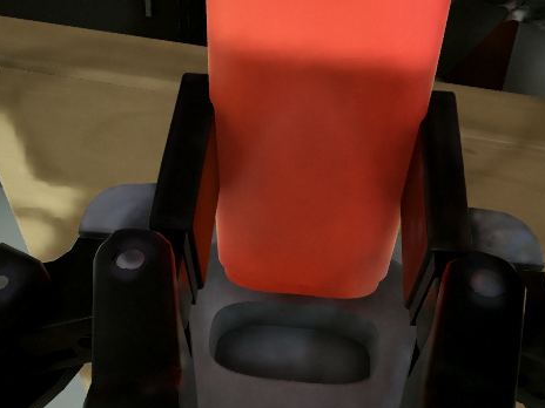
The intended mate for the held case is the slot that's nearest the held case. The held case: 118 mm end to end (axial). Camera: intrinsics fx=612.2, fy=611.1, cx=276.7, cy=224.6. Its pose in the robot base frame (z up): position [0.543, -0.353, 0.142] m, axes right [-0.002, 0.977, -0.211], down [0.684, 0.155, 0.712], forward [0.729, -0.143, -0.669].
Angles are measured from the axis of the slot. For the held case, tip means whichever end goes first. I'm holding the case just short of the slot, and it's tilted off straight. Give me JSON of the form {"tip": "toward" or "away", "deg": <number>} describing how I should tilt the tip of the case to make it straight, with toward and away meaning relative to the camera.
{"tip": "away", "deg": 9}

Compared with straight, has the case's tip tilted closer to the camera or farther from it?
Closer to the camera.

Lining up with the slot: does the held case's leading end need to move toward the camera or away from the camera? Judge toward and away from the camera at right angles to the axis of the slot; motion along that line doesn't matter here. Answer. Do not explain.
toward

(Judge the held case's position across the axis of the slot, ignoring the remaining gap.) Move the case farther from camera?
No

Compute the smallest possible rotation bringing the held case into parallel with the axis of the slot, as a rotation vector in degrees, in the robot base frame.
[0, 8, -1]

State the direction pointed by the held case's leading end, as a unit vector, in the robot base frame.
[1.00, -0.03, -0.06]

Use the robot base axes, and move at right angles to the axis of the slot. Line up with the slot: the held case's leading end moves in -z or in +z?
+z

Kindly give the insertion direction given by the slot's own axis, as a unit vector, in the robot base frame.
[0.98, -0.06, -0.21]

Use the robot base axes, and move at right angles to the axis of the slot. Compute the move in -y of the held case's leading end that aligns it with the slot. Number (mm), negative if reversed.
-1.7

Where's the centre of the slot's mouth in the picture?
(294, 341)

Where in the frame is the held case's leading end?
(302, 267)

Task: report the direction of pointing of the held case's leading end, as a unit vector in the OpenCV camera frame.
[-0.02, 0.63, 0.77]

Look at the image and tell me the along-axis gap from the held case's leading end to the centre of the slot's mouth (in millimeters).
7.7 mm

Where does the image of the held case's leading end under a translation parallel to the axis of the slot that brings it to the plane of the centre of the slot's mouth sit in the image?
(300, 280)

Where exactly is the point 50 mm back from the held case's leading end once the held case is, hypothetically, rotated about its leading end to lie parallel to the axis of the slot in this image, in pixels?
(314, 146)
